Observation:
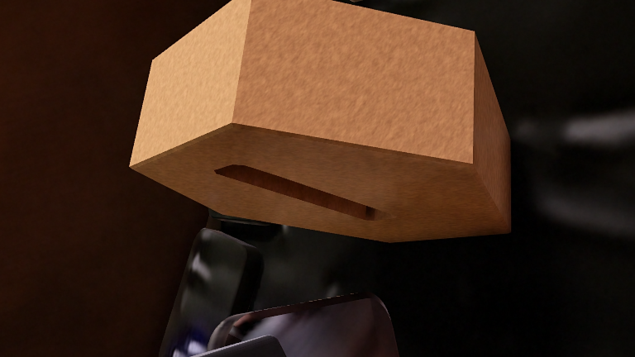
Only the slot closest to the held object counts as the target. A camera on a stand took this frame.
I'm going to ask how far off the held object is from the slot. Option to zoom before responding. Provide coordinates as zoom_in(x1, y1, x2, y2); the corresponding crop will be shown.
zoom_in(110, 17, 450, 357)
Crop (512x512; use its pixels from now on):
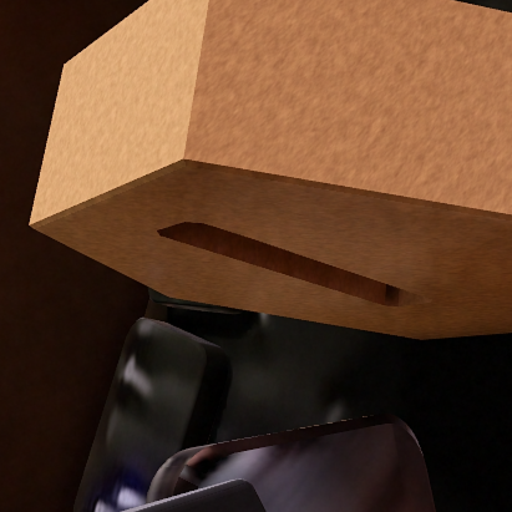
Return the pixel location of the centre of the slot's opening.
[307, 270]
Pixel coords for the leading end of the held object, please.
[291, 429]
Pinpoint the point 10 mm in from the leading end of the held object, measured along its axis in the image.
[301, 484]
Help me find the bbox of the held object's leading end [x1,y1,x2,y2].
[171, 410, 392, 451]
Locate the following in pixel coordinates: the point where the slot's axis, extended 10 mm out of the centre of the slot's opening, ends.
[302, 320]
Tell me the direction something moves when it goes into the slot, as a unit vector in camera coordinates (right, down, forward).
[0.10, -0.95, 0.29]
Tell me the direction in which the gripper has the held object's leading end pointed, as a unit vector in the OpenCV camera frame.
[-0.18, -0.96, 0.22]
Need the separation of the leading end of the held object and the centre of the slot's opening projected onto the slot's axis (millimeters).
30.5
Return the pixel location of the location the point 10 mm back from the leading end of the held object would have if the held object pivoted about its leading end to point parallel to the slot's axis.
[285, 485]
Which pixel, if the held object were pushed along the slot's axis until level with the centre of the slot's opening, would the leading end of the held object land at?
[308, 271]
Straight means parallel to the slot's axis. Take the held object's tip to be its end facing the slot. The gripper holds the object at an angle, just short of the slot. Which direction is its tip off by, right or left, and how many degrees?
Left, 16 degrees
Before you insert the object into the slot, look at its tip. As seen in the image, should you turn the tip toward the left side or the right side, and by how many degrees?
The right side, 16 degrees
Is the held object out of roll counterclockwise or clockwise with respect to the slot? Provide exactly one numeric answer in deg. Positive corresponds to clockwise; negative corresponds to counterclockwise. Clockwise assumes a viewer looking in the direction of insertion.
+1
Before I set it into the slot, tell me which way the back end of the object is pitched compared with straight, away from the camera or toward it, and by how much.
Away from the camera by 3°
